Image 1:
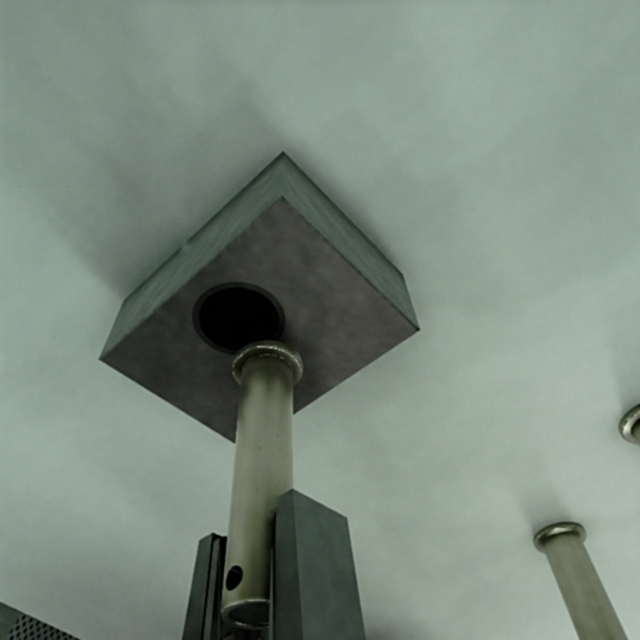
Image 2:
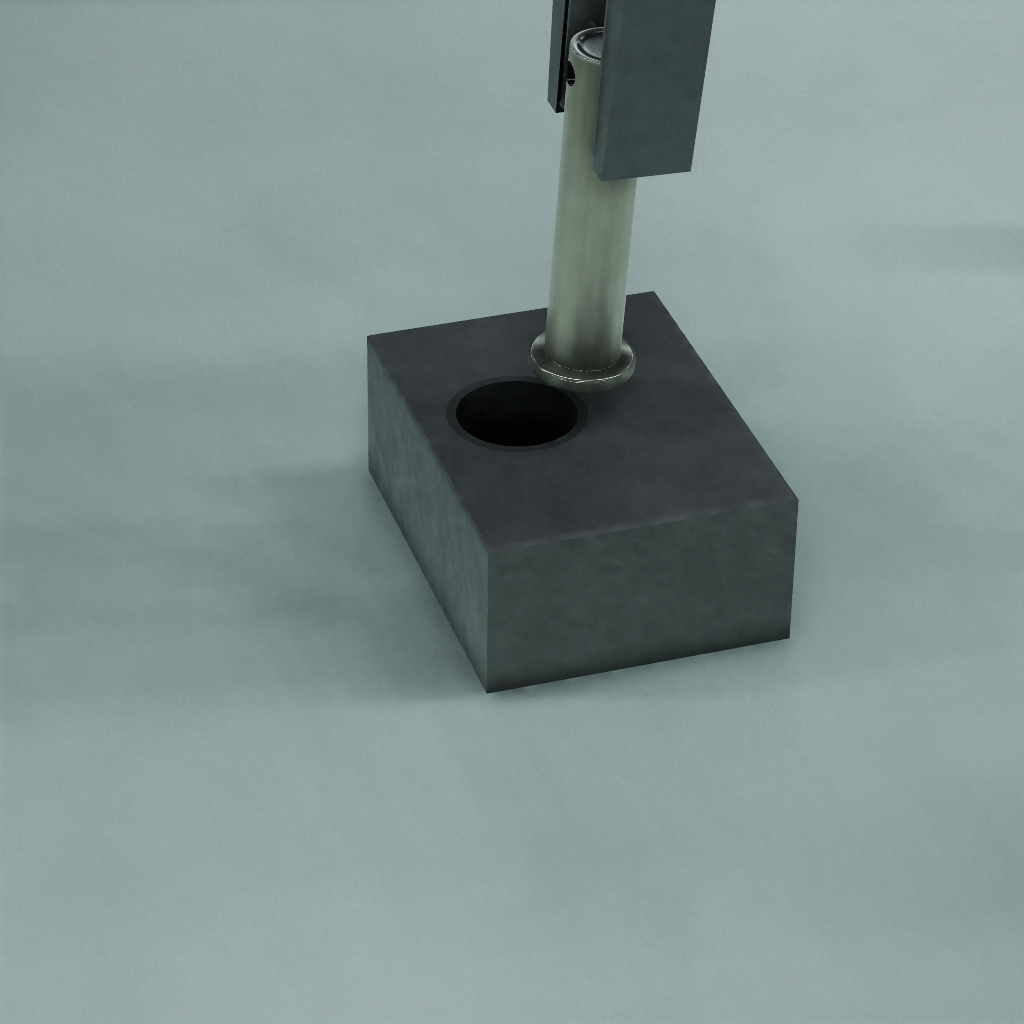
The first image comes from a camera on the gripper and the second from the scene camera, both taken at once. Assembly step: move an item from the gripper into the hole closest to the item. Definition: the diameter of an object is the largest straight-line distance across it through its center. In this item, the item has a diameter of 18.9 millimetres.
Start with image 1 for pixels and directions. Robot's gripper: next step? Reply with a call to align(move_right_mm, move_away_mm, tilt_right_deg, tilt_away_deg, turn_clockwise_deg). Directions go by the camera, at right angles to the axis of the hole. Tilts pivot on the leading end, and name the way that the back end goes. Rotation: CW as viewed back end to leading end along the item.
align(-8.6, -7.8, -1, -3, 0)
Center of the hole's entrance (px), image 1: [239, 320]
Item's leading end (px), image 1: [267, 364]
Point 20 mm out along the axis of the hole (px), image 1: [232, 370]
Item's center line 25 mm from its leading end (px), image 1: [264, 440]
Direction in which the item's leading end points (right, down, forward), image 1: [-0.05, -0.65, 0.76]
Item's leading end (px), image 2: [581, 364]
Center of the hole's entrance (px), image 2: [517, 413]
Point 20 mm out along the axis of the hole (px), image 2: [518, 315]
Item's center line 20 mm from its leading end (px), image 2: [589, 267]
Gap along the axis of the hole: 8.3 mm
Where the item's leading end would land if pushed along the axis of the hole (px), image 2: [580, 404]
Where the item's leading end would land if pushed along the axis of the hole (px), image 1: [268, 344]
